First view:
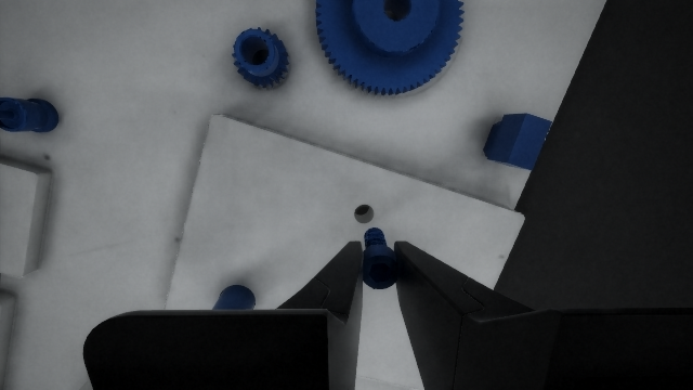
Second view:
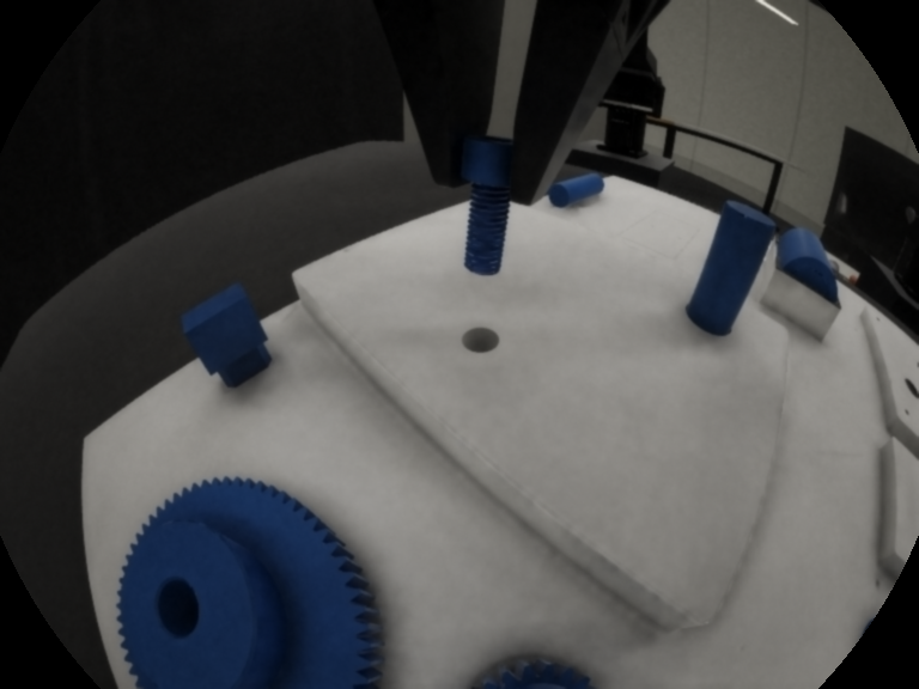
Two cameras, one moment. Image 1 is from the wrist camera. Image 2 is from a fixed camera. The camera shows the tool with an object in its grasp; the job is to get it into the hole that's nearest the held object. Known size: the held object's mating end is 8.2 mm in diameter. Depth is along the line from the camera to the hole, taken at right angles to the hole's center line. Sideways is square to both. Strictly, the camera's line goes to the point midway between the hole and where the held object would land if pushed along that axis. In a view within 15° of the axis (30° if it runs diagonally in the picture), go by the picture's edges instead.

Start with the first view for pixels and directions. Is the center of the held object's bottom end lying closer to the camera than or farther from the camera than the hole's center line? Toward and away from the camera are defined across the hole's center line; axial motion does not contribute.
farther
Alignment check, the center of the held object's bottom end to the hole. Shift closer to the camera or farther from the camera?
closer
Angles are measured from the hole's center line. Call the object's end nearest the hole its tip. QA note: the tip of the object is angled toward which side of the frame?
Right
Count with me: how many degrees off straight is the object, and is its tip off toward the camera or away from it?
2 degrees, toward the camera.
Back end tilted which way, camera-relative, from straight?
Away from the camera.
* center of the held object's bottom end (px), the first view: [373, 236]
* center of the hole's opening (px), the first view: [364, 214]
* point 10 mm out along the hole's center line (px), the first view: [367, 220]
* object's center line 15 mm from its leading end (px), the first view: [377, 253]
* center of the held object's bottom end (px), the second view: [482, 267]
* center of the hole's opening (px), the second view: [480, 339]
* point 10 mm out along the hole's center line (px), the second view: [480, 306]
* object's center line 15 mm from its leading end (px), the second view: [489, 203]
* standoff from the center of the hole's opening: 17.2 mm
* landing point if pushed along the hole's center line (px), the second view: [482, 326]
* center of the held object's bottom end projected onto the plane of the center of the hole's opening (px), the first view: [367, 223]
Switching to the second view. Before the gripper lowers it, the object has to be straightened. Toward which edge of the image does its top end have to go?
Left
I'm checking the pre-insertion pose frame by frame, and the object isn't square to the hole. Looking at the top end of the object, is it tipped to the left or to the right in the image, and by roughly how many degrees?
To the right, about 6°
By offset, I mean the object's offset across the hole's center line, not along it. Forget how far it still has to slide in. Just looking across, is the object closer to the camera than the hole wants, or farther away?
farther away
